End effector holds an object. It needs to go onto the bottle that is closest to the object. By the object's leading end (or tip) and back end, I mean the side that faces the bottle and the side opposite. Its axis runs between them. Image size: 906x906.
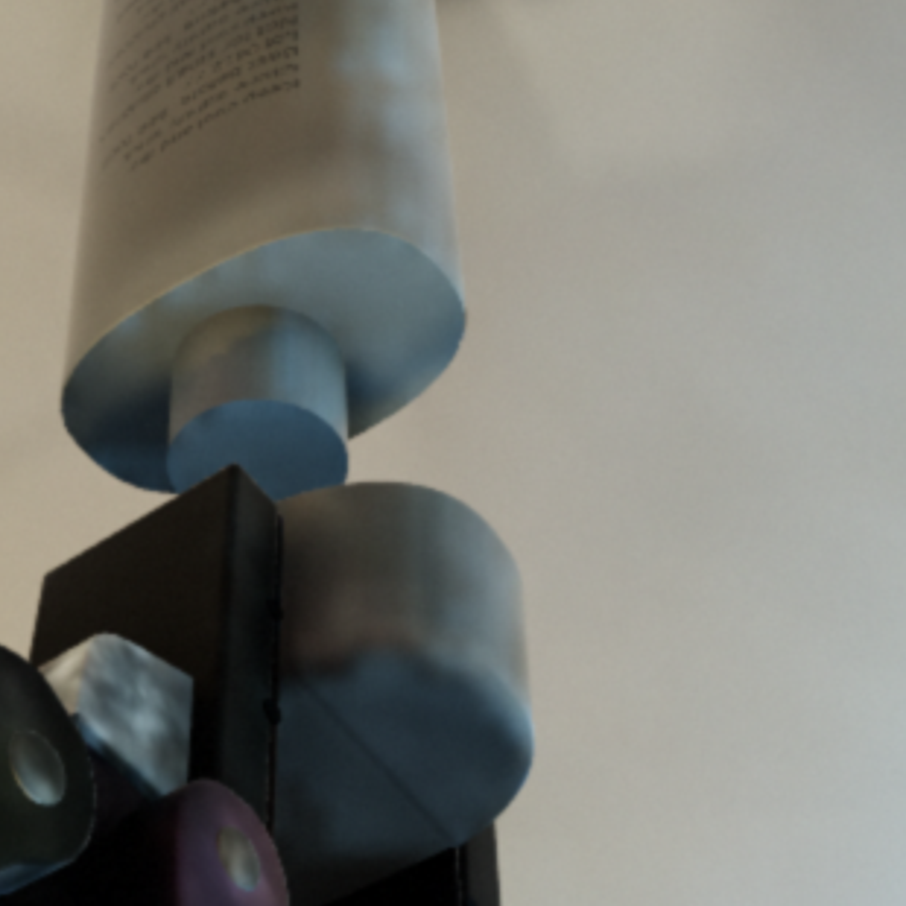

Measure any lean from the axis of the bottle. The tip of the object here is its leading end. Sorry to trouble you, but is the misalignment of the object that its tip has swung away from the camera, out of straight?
Yes
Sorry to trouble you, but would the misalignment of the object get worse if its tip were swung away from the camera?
Yes
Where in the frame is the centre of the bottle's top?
x=257, y=466
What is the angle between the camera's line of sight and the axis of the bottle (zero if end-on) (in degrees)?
45
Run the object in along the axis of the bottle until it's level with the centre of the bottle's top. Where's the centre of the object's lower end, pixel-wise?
x=279, y=452
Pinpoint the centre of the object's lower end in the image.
x=281, y=640
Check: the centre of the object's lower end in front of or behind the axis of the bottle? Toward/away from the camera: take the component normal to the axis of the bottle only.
In front
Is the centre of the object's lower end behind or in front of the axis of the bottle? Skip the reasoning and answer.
In front
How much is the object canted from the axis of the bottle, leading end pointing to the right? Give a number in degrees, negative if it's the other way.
3
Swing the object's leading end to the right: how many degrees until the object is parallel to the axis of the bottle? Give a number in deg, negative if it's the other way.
-3
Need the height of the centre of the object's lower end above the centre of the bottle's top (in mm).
24
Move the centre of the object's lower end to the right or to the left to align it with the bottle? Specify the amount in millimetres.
2 mm left
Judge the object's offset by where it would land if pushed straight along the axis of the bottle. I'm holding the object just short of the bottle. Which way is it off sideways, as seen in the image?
Right.
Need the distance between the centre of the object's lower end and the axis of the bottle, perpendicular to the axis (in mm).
3
